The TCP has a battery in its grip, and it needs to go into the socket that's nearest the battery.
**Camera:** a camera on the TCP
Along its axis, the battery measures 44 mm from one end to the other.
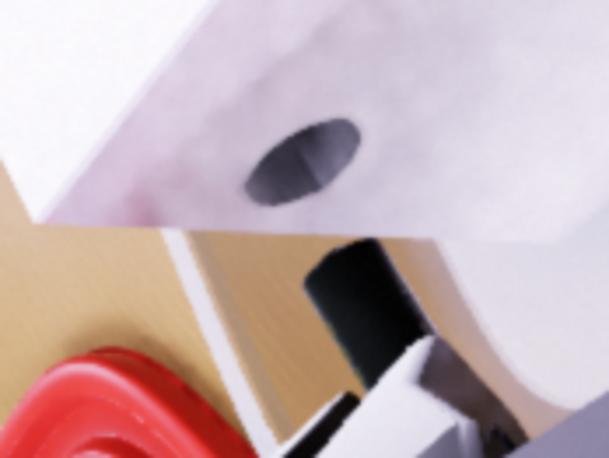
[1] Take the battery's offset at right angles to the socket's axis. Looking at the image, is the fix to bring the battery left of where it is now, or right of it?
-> The fix is to bring it right.
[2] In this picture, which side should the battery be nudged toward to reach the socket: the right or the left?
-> It should be nudged toward the right.
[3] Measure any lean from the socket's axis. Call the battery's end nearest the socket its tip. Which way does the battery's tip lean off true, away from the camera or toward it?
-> Toward
